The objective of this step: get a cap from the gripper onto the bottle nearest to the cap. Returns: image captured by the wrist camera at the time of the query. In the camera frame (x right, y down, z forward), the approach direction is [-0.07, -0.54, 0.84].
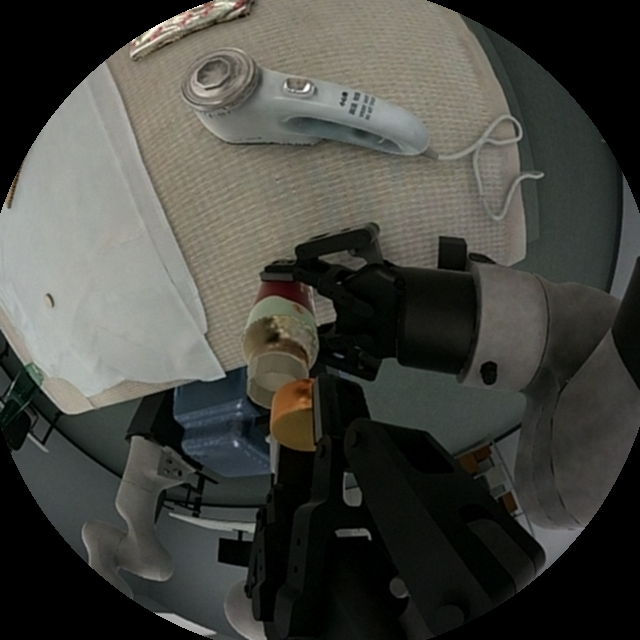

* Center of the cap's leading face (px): (309, 405)
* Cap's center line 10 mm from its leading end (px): (310, 419)
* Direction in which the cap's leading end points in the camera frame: [-0.06, -0.46, 0.89]
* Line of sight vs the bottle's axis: 50.5°
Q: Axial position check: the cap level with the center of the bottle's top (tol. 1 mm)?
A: No
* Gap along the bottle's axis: 8 mm
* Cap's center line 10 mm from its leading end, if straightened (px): (310, 420)
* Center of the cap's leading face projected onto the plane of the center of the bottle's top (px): (309, 394)
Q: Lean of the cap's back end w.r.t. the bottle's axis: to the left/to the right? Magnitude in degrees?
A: 1.1° left
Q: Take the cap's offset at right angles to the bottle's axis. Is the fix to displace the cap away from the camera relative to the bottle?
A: No
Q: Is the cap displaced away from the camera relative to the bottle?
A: Yes
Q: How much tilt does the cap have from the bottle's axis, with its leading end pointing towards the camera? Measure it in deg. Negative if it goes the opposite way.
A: -5.2
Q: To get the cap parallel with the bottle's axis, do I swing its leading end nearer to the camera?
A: Yes
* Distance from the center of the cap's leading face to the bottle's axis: 18 mm
